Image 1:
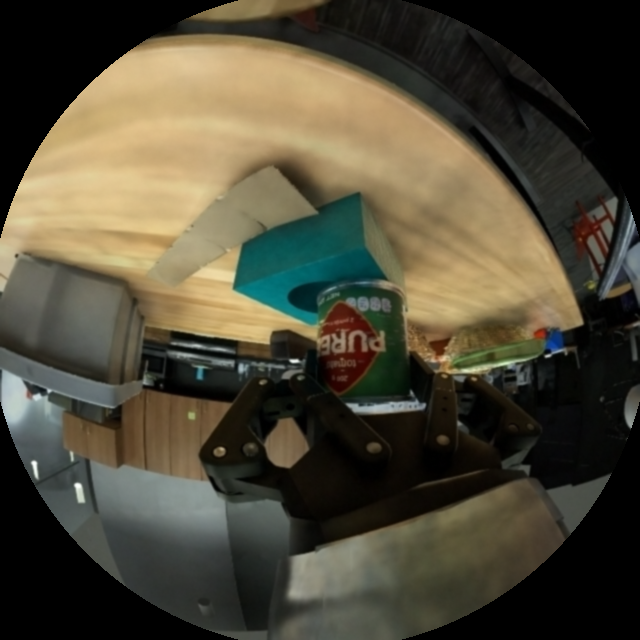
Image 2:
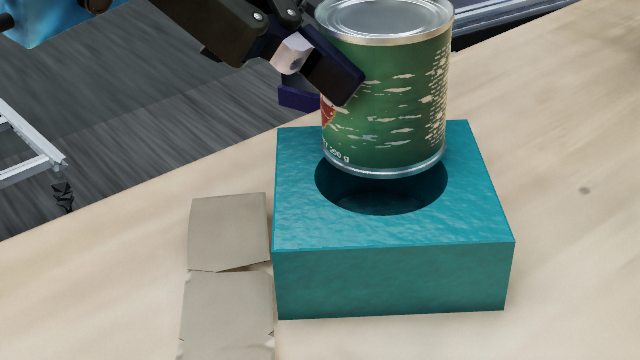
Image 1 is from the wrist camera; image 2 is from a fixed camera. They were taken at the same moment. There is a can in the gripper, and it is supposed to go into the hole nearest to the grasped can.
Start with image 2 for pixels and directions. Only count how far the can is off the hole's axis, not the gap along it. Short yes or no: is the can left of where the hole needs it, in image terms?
No
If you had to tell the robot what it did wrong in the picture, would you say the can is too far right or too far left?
I'd say it's too far right.
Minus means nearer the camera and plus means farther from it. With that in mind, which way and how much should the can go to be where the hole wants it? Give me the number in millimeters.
-25 mm
